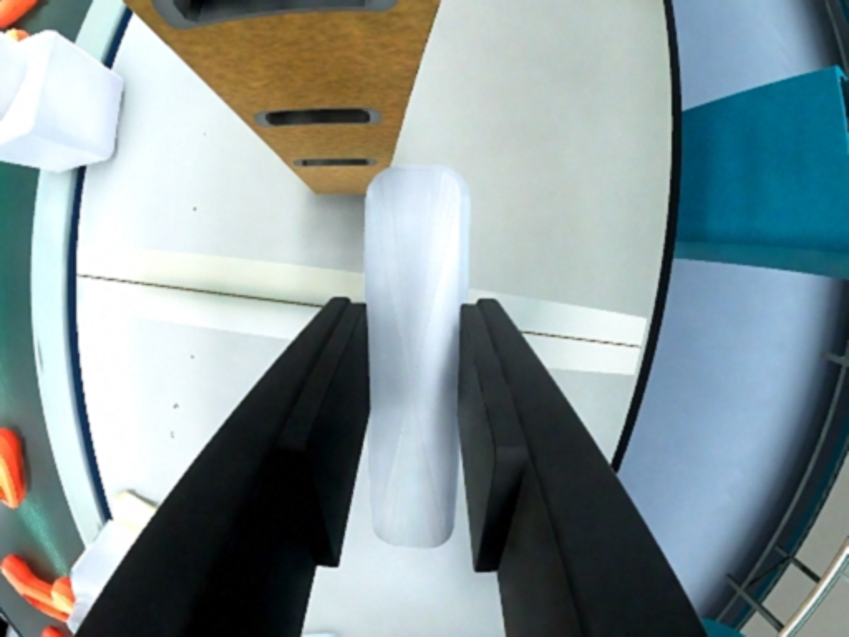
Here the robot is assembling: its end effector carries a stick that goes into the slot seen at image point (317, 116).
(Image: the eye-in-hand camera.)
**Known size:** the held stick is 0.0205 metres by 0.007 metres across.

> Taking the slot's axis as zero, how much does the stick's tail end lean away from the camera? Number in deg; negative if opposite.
-1

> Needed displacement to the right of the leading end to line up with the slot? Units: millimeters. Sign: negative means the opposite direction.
-20.7

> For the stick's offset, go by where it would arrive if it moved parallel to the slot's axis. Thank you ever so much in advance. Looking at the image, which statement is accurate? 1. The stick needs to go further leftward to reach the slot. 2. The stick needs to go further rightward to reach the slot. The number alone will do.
1

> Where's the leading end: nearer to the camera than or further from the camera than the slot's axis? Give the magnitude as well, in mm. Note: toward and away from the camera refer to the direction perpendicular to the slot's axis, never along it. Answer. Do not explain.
nearer, 3.9 mm

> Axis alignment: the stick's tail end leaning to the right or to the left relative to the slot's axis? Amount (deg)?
0°

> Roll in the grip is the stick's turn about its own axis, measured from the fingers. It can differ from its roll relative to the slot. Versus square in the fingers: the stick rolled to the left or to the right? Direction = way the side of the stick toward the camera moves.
left

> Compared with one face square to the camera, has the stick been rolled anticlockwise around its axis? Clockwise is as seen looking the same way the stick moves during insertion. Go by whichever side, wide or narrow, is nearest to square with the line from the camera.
yes

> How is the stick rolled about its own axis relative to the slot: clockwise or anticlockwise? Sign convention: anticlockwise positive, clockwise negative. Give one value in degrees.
+14
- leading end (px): [418, 165]
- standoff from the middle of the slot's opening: 11.3 mm
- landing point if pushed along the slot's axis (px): [419, 112]
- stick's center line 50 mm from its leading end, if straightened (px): [414, 408]
